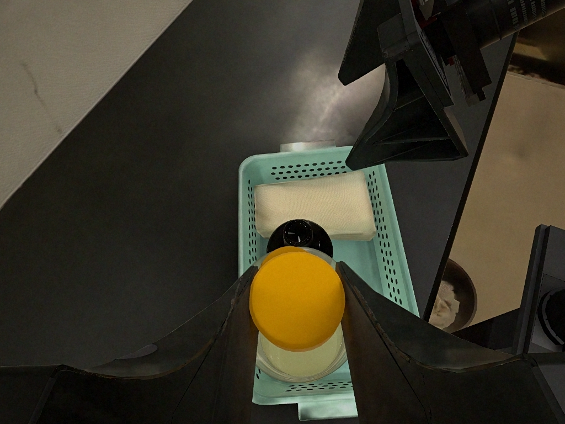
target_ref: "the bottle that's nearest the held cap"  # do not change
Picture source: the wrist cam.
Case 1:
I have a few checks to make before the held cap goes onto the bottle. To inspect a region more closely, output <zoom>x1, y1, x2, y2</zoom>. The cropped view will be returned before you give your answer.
<zoom>210, 164, 470, 424</zoom>
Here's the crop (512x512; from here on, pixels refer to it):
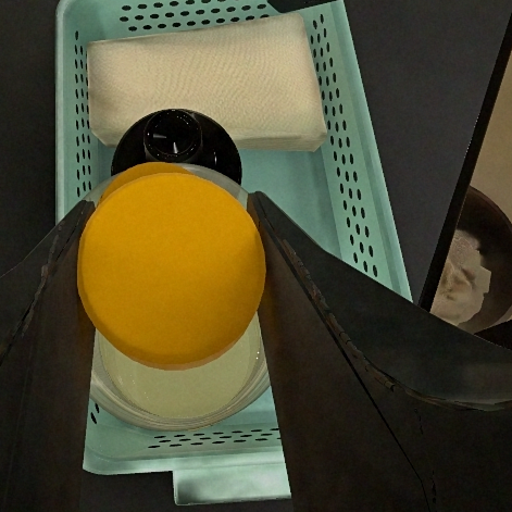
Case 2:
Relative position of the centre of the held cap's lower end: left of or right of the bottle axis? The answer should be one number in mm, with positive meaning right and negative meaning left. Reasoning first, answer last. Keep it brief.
Lower end at (172, 278), bottle at (155, 217)
Gap along the axis ≈ 17.8 mm
Pushed straight on, it lands at (175, 295)
Its miss has a component of 18.6 px right
Scale that way ≈ 4.56 px/mm
Offset = 18.6 / 4.56 = 4.1 mm
Answer: 4.1
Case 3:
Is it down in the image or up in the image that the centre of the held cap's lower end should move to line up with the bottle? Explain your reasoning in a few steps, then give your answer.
Lower end at (172, 278), bottle at (155, 217)
Gap along the axis ≈ 17.8 mm
Pushed straight on, it lands at (175, 295)
Its miss has a component of 78.1 px down in the image
Scale that way ≈ 4.56 px/mm
Offset = 78.1 / 4.56 = 17.1 mm
Answer: Up
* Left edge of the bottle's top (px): (95, 218)
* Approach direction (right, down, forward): [0.07, 0.44, 0.89]
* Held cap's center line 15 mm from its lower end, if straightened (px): (169, 260)
